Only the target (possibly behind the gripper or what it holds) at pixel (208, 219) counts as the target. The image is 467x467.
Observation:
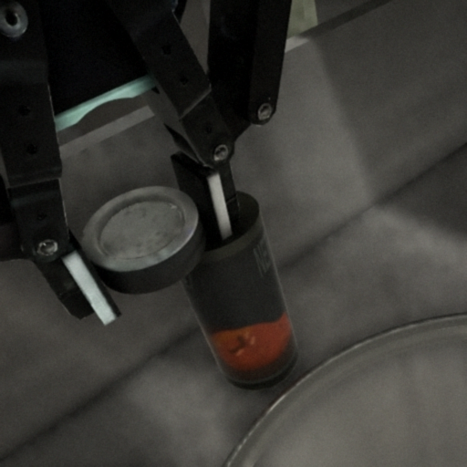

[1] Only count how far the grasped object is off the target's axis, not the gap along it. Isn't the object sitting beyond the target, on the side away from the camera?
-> No
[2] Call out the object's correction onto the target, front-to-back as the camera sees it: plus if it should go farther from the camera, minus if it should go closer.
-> +11 mm
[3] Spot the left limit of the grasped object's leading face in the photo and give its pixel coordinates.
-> (96, 269)
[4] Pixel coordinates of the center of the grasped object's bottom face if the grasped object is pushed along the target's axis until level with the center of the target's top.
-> (154, 257)
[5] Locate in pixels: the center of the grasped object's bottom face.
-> (150, 249)
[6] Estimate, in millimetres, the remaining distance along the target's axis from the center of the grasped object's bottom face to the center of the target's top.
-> 4 mm
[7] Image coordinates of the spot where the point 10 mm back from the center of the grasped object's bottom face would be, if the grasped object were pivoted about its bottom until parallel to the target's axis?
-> (140, 227)
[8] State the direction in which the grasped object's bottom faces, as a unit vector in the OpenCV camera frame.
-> [0.17, 0.70, 0.69]
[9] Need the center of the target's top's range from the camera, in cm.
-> 17.8 cm
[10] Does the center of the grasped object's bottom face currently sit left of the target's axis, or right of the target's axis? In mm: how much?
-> Left, 24 mm
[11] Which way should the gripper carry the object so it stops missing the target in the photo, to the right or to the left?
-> It should carry it to the right.
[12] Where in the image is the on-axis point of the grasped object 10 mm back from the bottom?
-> (142, 229)
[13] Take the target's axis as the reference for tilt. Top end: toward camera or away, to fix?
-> away
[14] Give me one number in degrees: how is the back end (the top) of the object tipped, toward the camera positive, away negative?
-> +9.1°
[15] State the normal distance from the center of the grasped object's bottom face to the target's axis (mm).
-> 27 mm
